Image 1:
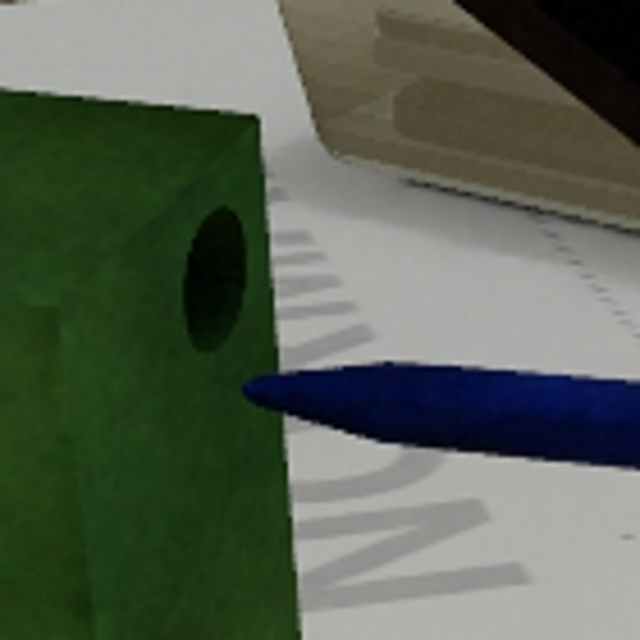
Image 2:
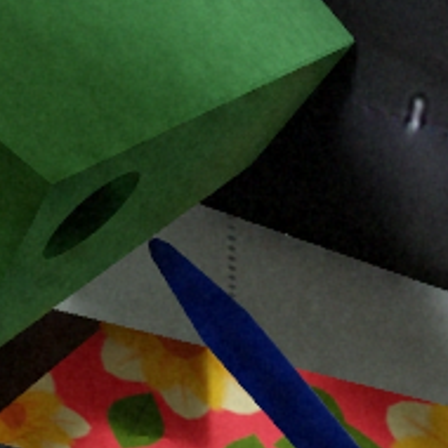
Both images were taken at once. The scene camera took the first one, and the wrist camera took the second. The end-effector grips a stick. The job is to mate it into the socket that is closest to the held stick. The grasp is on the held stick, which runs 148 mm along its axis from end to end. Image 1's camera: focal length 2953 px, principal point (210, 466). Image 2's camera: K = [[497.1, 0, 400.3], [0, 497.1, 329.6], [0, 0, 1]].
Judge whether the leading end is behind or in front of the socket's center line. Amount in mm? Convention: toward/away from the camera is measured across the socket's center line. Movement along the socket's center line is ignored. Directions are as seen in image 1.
In front, 0.6 mm
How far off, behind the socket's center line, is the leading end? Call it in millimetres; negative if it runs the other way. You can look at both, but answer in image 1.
-0.6
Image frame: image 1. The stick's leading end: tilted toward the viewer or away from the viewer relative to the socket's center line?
Away
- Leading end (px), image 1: (245, 389)
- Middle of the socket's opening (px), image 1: (215, 280)
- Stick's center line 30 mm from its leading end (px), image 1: (599, 421)
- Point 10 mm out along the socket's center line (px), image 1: (334, 295)
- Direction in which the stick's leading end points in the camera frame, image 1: [-0.83, -0.09, 0.54]
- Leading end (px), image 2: (151, 239)
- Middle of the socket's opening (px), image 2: (93, 214)
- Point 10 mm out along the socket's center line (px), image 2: (180, 287)
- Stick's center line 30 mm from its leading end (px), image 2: (314, 431)
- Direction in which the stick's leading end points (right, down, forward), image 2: [-0.56, -0.78, -0.28]
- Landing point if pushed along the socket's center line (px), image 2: (121, 213)
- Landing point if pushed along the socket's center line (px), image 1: (198, 382)
